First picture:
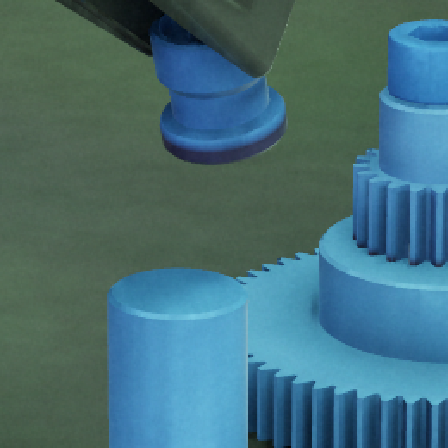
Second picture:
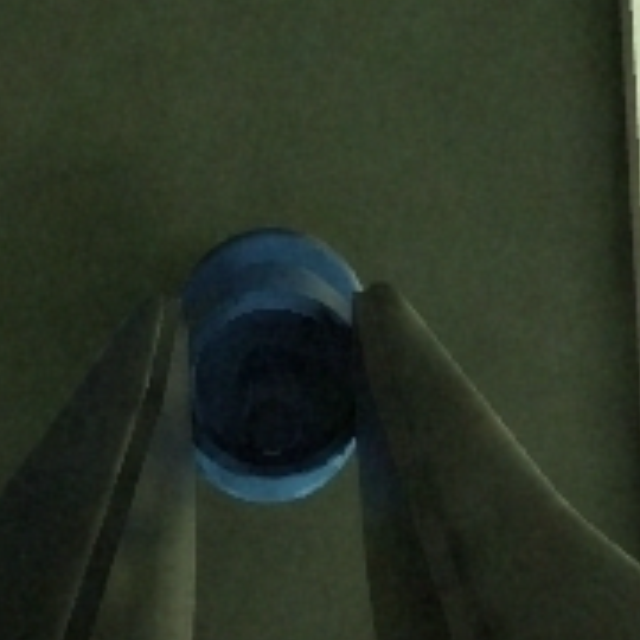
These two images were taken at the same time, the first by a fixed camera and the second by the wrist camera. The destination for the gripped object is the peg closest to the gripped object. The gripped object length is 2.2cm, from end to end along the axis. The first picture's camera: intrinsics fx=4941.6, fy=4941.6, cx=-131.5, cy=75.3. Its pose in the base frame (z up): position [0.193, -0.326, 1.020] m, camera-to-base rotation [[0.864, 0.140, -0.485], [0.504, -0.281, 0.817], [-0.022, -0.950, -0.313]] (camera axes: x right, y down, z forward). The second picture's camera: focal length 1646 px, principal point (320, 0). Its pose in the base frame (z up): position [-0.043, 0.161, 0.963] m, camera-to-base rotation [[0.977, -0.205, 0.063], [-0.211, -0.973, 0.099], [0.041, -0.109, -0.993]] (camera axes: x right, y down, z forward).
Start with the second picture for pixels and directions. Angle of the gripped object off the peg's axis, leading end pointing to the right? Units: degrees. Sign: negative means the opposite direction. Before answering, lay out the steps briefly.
Leading end at (271, 318)
20 mm back along its center line: (272, 415)
If it were straight, that would be at (275, 344)
The difference has a component of 2.0 px to the left
At about 15.78 px/mm, that's 2.0 / 15.78 = 0.1 mm
Its rear end leans asin(0.1 / 20) = 0° that way
So: 0
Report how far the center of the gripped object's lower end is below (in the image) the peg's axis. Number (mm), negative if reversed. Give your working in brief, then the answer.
Leading end at (271, 318), peg at (269, 406)
Gap along the axis ≈ 16.4 mm
Pushed straight on, it lands at (269, 302)
Its miss has a component of 104.0 px toward the top of the picture
Scale that way ≈ 11.96 px/mm
Offset = 104.0 / 11.96 = 8.7 mm
So: -8.7
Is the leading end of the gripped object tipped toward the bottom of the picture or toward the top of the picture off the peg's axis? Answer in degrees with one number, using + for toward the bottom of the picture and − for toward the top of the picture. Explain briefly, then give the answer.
Leading end at (271, 318)
20 mm back along its center line: (272, 415)
If it were straight, that would be at (275, 344)
The difference has a component of 71.9 px toward the bottom of the picture
At about 16.08 px/mm, that's 71.9 / 16.08 = 4.5 mm
Its rear end leans asin(4.5 / 20) = 13° that way, so its leading end points toward the top of the picture
So: -13
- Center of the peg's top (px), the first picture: (177, 291)
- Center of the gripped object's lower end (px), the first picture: (225, 135)
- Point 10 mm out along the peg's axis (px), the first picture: (177, 207)
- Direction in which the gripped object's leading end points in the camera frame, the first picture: [0.18, 0.87, 0.46]
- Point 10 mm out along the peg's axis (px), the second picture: (270, 424)
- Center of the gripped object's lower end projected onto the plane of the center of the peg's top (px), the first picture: (225, 270)
